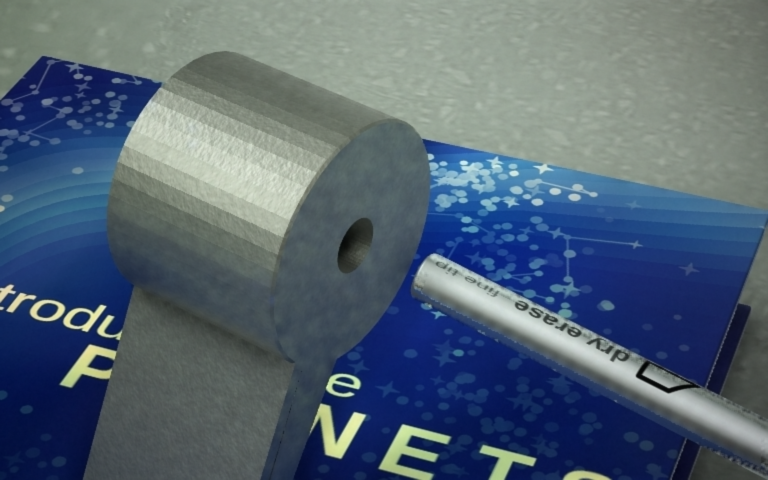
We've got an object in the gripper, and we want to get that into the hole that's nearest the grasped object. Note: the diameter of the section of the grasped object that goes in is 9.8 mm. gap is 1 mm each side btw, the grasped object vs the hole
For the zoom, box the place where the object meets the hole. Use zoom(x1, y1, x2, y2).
zoom(220, 80, 580, 440)
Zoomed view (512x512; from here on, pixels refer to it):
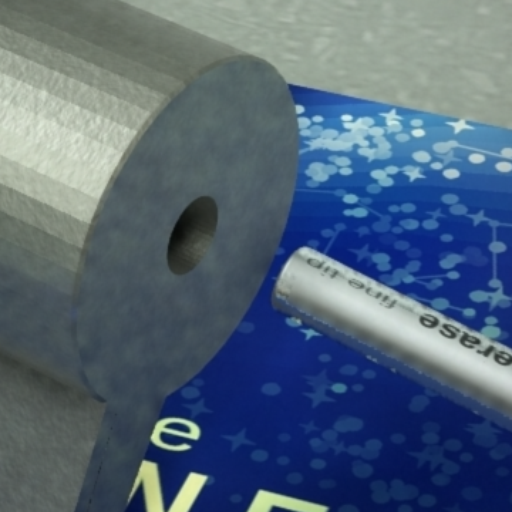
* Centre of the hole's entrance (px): [192, 235]
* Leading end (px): [287, 276]
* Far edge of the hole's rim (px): [211, 243]
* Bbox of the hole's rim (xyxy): [167, 195, 217, 275]
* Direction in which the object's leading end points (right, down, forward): [-0.84, -0.42, 0.33]
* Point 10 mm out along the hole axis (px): [251, 262]
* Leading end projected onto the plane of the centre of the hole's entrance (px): [195, 235]
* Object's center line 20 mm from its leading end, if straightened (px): [411, 332]

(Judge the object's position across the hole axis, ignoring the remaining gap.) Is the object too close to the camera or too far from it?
Too far

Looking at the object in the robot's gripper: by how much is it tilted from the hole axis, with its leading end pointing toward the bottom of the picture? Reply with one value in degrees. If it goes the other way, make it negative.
-2

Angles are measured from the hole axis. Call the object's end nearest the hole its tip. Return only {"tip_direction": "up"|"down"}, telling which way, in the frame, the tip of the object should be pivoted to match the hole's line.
{"tip_direction": "down"}

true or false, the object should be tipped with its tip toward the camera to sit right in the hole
false

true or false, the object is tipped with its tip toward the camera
true
